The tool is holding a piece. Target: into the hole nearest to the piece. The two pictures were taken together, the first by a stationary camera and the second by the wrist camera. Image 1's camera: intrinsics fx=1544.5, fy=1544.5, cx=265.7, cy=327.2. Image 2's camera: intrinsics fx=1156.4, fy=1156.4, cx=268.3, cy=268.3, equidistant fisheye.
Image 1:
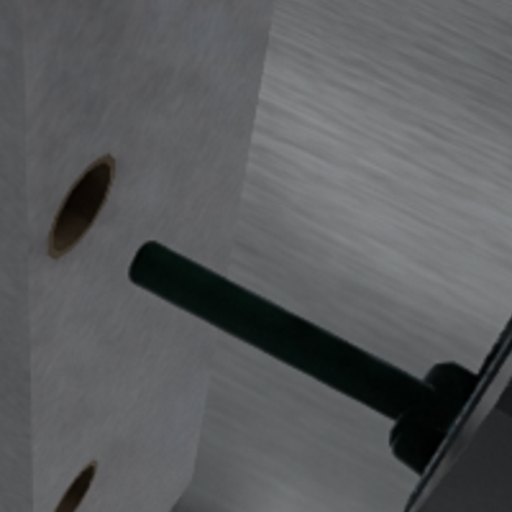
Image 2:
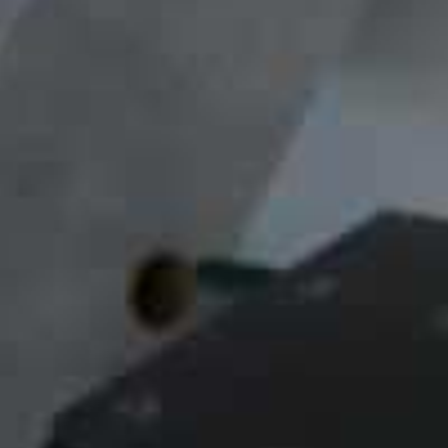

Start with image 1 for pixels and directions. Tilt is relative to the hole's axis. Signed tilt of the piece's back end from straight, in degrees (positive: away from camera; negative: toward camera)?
+4°
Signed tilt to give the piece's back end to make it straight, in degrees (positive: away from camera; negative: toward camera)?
-4°
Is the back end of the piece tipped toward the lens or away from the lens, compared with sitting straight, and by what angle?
Away from the lens, 4°
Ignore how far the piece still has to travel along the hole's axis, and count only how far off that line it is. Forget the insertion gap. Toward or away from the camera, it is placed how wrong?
Too far away from the camera
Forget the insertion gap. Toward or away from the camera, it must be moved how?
Toward the camera
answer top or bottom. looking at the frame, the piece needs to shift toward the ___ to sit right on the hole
top
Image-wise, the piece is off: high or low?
Low
